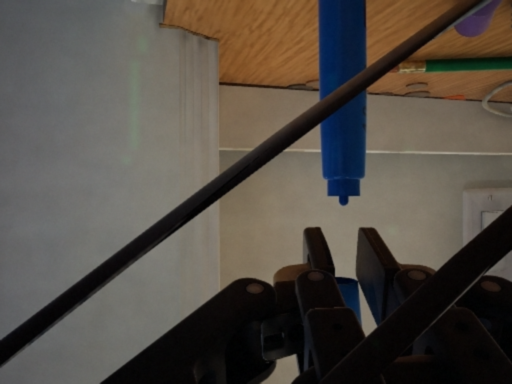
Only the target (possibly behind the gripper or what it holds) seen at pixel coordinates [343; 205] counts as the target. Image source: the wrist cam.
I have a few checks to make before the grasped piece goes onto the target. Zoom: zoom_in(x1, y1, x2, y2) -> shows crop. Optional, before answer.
zoom_in(270, 190, 390, 310)
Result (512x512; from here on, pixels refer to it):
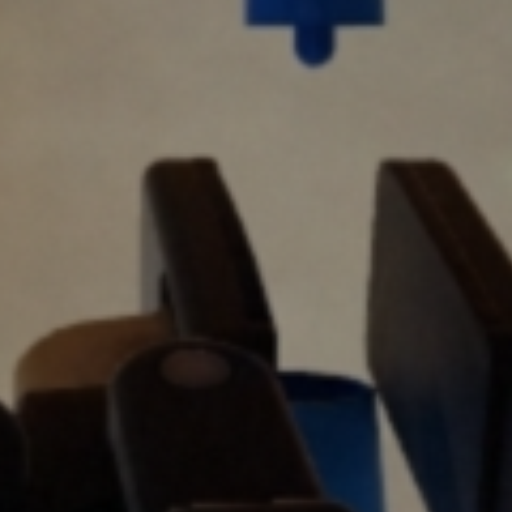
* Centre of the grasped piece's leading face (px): (295, 385)
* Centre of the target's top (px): (315, 64)
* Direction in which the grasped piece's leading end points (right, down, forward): [-0.01, -1.00, 0.00]
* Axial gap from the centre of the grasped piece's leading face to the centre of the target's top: 30 mm
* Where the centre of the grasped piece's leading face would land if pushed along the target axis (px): (292, 63)
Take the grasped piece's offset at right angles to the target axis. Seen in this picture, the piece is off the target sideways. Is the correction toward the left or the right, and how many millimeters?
Toward the right, 2 mm
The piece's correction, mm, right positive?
2 mm
